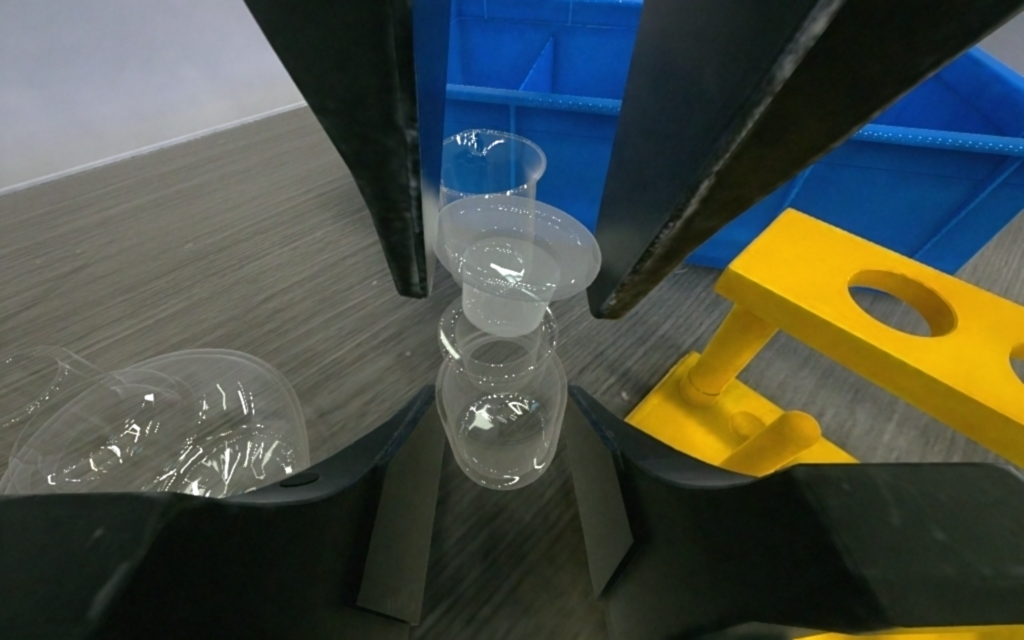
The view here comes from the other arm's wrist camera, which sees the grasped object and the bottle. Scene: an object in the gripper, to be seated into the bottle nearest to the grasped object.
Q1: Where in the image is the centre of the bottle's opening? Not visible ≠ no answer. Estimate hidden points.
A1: x=497, y=326
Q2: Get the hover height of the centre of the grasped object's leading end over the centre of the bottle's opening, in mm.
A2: 6.4
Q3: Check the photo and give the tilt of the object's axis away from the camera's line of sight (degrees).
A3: 49
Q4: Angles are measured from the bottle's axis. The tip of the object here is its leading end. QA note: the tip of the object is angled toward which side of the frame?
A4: Left
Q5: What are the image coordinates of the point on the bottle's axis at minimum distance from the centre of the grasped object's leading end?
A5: x=496, y=311
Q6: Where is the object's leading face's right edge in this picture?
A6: x=542, y=311
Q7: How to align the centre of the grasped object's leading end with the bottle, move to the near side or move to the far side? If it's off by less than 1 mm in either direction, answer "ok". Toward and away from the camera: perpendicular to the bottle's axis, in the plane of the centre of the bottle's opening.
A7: Near side
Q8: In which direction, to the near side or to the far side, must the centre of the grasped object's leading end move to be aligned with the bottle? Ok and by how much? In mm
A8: 1.4 mm to the near side
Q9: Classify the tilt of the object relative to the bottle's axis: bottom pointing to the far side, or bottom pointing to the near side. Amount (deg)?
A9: 7° to the near side
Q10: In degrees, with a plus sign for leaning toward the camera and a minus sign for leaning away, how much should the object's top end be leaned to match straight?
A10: +7°
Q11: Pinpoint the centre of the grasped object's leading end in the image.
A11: x=502, y=307
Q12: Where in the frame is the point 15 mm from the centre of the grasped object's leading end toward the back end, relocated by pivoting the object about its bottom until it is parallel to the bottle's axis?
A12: x=501, y=265
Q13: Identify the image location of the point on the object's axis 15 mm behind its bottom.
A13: x=513, y=260
